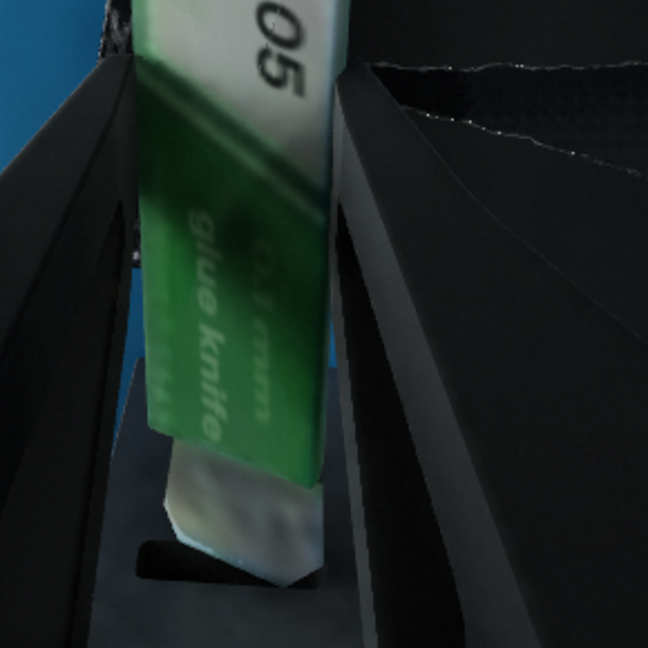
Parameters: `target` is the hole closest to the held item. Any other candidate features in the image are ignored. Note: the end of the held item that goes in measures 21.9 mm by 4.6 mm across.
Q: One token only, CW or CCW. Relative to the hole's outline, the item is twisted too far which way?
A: CW

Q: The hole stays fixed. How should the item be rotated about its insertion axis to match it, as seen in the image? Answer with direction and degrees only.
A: counterclockwise 16 degrees

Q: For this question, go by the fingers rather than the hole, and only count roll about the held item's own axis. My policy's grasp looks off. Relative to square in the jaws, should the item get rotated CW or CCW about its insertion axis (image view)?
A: CCW

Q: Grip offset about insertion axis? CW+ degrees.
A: +19°

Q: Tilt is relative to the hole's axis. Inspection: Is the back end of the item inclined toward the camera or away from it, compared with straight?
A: The back end is inclined 14° toward the camera.

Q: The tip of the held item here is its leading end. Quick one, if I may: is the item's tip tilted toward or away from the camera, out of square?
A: Away

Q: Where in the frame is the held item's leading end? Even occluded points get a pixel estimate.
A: (235, 568)

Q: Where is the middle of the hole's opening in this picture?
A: (232, 564)

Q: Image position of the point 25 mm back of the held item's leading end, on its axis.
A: (240, 406)

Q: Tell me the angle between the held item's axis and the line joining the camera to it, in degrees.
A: 37

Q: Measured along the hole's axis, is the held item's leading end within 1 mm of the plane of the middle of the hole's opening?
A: Yes

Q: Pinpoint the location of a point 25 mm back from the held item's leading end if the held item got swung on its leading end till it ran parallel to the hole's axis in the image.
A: (240, 368)

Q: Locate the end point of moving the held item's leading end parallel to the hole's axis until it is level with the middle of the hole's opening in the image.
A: (235, 575)

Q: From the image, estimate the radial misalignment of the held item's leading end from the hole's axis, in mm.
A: 1.9
